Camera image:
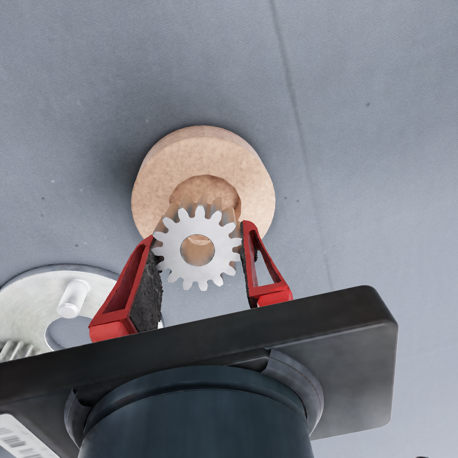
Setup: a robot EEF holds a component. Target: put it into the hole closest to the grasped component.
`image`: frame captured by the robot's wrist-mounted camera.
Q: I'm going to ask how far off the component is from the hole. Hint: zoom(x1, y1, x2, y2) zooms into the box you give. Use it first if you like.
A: zoom(130, 140, 280, 290)
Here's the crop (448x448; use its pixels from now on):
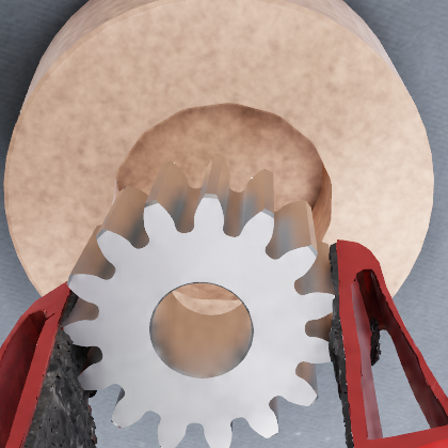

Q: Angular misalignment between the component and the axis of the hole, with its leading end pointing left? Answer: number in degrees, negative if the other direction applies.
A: -4

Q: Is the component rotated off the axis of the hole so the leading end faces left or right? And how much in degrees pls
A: Right, 4 degrees

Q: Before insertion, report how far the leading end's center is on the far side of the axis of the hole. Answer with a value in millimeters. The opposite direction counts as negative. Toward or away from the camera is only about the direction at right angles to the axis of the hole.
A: -2.9

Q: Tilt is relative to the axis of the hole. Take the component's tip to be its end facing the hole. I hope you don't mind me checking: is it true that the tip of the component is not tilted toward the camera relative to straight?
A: Yes

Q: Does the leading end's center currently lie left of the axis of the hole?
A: Yes
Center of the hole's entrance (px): (223, 207)
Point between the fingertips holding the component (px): (203, 266)
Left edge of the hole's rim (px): (112, 214)
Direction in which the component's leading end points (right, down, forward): [-0.03, -0.33, 0.94]
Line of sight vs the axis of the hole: 27 degrees

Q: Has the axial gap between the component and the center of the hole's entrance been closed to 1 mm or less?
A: No
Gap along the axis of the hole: 31.0 mm
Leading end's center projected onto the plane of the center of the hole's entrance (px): (206, 195)
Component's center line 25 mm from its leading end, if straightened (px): (215, 357)
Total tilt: 12 degrees
